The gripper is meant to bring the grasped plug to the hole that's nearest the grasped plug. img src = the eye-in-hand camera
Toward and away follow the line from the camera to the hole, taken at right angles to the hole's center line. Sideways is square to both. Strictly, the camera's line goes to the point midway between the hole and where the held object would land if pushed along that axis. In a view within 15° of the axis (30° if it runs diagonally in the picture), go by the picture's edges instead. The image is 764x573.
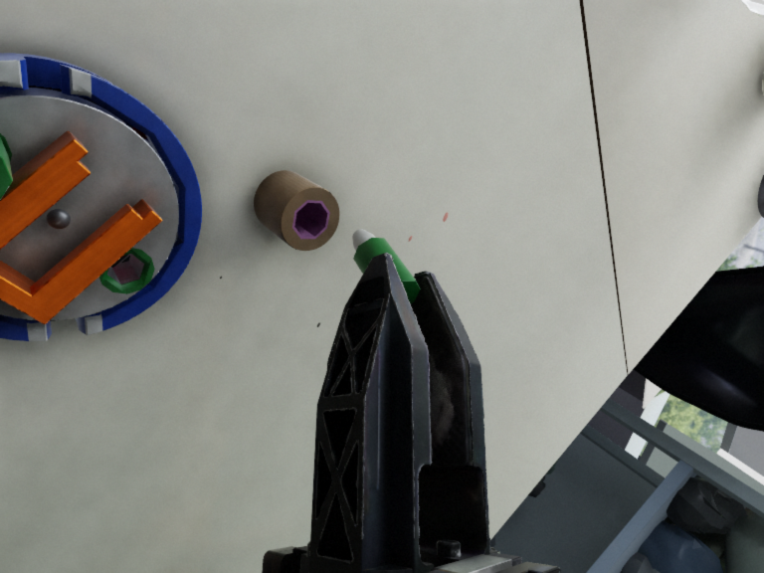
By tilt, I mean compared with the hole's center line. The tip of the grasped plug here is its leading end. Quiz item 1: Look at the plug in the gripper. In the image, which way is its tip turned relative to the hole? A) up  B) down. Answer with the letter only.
A
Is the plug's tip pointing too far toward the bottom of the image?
No
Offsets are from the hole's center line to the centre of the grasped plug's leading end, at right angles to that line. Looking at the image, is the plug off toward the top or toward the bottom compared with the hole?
It's off toward the top of the image.
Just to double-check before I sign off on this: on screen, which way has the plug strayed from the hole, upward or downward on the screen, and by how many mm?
Upward, 4.2 mm
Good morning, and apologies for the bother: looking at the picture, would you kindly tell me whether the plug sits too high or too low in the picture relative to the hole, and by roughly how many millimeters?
Too high, by 4.2 mm
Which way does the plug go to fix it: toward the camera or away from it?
Toward the camera, 3.4 mm.
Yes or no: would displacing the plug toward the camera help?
Yes
